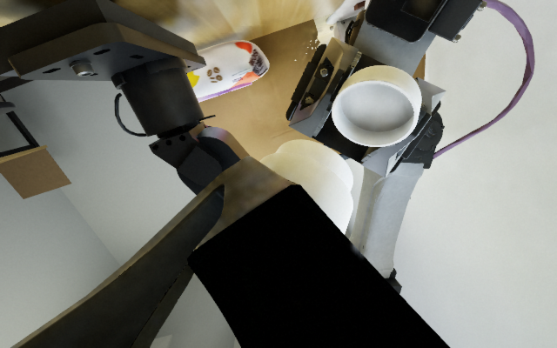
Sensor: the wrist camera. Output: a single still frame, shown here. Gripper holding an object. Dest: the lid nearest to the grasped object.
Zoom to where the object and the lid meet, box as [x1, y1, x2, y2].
[230, 30, 490, 290]
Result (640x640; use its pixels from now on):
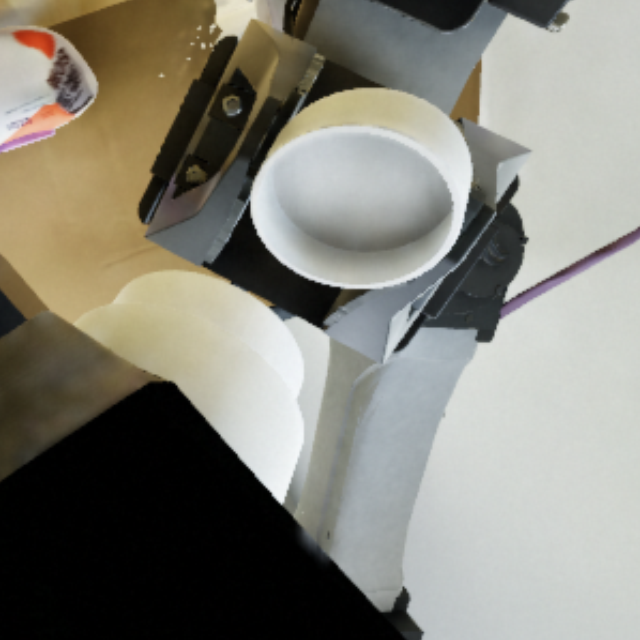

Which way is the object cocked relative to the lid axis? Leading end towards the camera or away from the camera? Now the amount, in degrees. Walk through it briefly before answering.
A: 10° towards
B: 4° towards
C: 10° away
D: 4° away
If it were straight, the object would be seen about 56° from end-on
It's seen about 52° from end-on
Its back end leans 56 - 52 = 4° towards the camera, so its leading end points away from the camera
Answer: D

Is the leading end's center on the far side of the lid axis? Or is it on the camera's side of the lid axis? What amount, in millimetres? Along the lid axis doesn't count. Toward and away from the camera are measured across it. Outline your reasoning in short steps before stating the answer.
Leading end at [201, 351], lid at [346, 217]
Gap along the axis ≈ 35.4 mm
Pushed straight in, it lands at [276, 200]
Its miss has a component of 7.1 px away from the camera
Scale that way ≈ 4.8 px/mm
Offset = 7.1 / 4.8 = 1.5 mm
Answer: far side, 1.5 mm
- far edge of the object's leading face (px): [184, 402]
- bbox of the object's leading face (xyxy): [112, 270, 303, 416]
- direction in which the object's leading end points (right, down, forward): [0.45, -0.70, 0.55]
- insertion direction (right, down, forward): [0.44, -0.75, 0.49]
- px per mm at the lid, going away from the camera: 5.0
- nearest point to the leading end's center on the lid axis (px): [284, 379]
